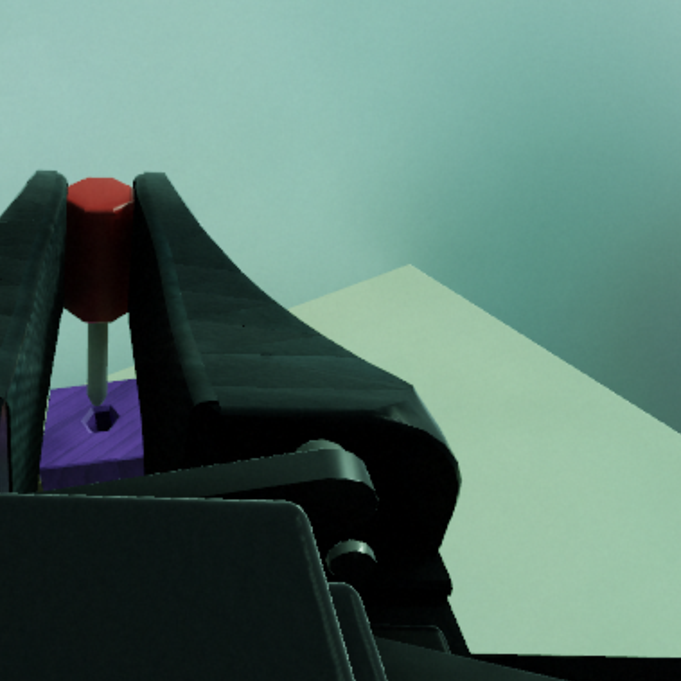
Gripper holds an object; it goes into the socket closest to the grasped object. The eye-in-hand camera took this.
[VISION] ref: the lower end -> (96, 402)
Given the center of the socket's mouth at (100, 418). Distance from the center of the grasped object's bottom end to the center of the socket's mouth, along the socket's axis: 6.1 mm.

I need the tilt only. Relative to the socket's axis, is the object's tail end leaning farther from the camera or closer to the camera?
Closer
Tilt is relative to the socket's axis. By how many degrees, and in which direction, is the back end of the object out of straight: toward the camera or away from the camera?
6°, toward the camera
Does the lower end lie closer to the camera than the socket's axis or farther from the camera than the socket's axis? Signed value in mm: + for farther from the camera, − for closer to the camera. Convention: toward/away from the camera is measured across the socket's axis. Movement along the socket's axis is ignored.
-2.5
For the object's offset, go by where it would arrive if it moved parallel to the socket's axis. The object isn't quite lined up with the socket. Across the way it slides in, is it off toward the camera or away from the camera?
toward
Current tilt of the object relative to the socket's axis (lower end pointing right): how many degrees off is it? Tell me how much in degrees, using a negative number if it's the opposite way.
-10
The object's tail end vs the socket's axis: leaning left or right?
Right
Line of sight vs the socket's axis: 49°
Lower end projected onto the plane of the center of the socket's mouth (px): (102, 427)
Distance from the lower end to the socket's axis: 2.5 mm
